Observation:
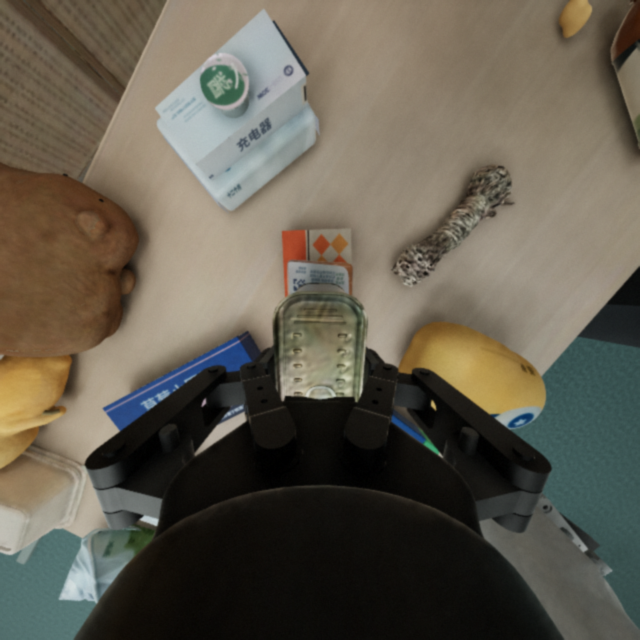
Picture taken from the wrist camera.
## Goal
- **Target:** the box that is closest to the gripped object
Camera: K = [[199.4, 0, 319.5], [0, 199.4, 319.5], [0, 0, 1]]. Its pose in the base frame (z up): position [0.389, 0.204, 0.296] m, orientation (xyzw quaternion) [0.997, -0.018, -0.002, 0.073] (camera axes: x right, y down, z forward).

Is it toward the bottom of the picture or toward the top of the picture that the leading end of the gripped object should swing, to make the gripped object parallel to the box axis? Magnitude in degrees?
7° down
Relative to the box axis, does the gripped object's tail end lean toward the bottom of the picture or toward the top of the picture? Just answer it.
down
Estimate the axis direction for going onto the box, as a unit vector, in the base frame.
[0.00, 0.00, -1.00]
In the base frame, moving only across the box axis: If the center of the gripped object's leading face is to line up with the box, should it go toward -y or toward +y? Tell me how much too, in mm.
0.7 mm -y
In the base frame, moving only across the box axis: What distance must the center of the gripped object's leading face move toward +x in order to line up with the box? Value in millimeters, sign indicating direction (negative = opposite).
-0.6
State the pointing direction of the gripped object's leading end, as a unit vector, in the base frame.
[0.01, 0.13, -0.99]
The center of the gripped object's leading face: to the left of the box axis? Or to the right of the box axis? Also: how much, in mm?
0.6 mm right
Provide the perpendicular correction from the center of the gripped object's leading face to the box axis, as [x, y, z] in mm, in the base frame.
[-0.6, -0.7, 0.0]
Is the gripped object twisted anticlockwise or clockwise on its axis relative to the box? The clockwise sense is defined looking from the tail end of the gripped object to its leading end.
clockwise
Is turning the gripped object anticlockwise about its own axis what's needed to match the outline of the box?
yes
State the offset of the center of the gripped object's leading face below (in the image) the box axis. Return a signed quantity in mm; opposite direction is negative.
-0.7
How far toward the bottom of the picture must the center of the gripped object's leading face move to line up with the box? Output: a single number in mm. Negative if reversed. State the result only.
0.7
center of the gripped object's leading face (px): (319, 330)
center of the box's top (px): (319, 321)
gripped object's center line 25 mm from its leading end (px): (319, 339)
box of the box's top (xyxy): [279, 227, 354, 404]
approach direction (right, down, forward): [0.00, -0.15, 0.99]
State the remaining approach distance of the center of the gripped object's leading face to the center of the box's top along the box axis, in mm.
Can't tell exactly when looking along the axis: probably 40 to 68 mm. A side view would settle it.
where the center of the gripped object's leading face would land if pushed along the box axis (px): (319, 321)
